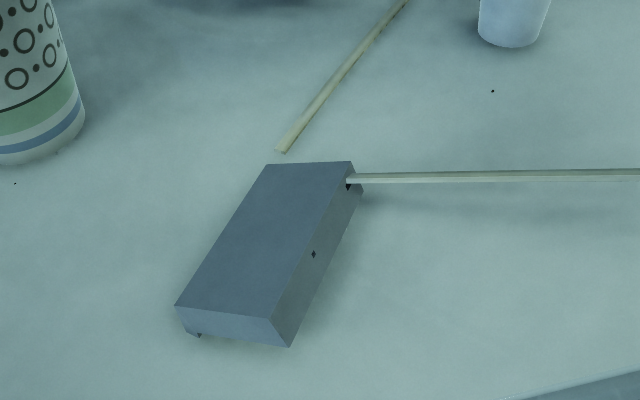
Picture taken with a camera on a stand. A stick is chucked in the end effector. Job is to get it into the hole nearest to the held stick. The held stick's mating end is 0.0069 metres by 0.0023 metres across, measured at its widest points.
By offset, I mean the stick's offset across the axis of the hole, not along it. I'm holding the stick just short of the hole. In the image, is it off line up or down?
up
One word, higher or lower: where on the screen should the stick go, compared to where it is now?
lower
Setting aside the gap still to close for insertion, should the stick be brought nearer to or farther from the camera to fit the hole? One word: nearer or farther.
farther
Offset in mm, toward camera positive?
3.5 mm
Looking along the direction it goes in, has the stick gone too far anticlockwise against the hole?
No
